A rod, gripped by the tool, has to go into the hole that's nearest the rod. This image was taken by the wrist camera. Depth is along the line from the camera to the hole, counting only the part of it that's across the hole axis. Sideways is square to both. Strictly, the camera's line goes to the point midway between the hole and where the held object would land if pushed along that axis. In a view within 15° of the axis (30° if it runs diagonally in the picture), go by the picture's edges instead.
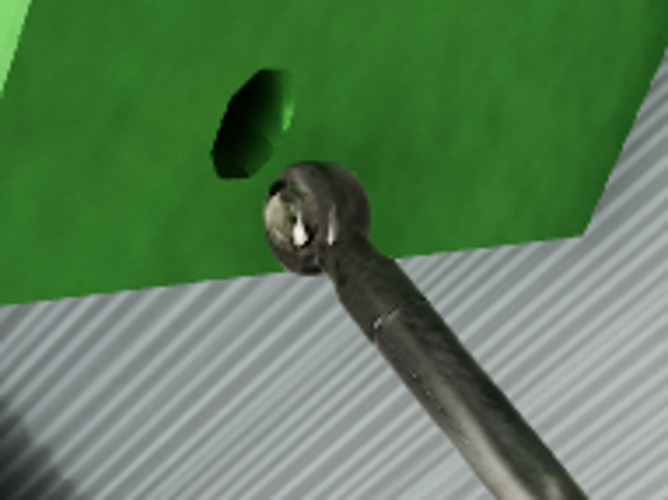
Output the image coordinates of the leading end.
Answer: (286, 180)
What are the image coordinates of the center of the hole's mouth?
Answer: (255, 124)
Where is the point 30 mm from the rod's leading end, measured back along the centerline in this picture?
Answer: (488, 436)
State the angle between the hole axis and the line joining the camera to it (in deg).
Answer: 51°
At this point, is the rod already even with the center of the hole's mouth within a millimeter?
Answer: No
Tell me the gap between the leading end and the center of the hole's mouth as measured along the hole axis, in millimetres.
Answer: 6.2 mm
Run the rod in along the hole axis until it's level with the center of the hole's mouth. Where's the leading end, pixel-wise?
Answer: (239, 142)
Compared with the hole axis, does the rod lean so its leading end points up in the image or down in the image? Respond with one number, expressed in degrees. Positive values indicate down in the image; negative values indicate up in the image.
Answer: -10
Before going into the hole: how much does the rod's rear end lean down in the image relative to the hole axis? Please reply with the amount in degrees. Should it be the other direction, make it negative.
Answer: 10
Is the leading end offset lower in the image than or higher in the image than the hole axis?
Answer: Lower
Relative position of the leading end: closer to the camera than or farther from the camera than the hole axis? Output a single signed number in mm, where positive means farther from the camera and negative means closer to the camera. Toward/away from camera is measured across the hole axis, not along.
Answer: 0.0
